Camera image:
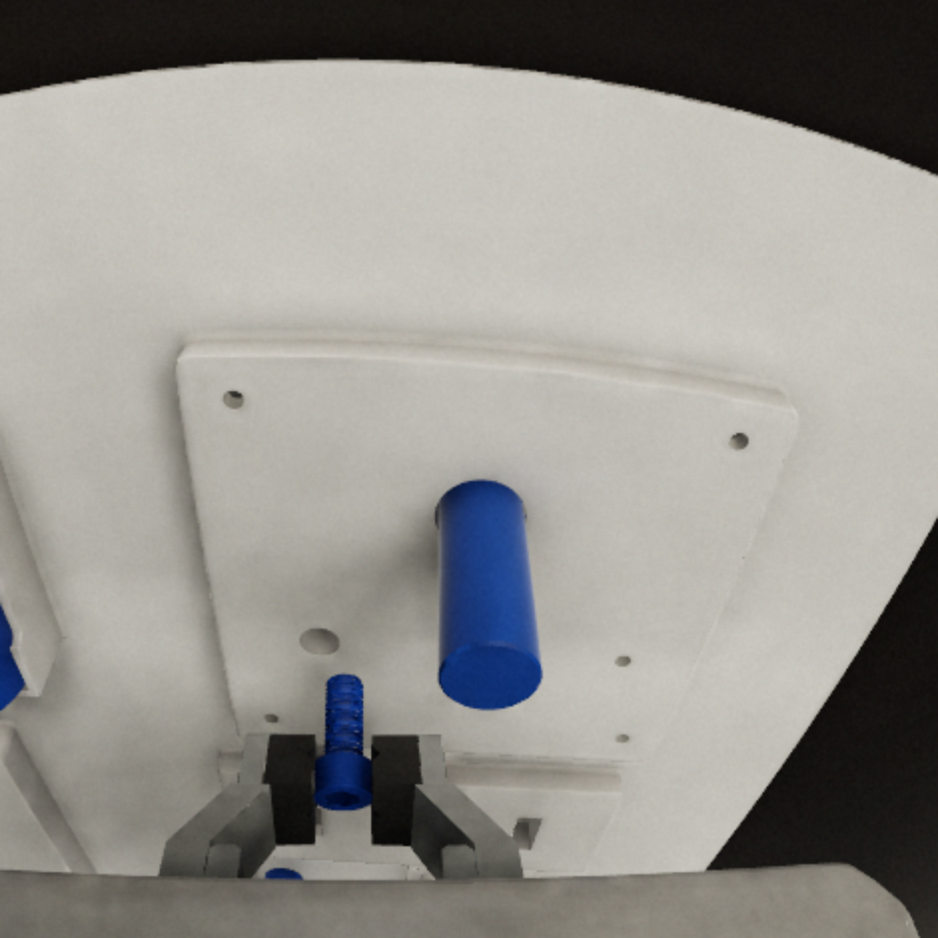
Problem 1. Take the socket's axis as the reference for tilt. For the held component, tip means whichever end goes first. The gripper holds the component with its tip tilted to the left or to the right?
The tip is tilted to the left.

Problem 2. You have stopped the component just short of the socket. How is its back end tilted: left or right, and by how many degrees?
Right, 5°

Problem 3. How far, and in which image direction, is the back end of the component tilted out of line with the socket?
5° to the right

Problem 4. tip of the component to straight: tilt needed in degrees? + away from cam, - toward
+8°

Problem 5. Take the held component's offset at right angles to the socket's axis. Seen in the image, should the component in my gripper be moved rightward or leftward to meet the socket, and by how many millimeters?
Leftward, 6.7 mm

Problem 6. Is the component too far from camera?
Yes

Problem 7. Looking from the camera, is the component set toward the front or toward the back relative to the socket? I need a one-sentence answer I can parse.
It is set toward the back.
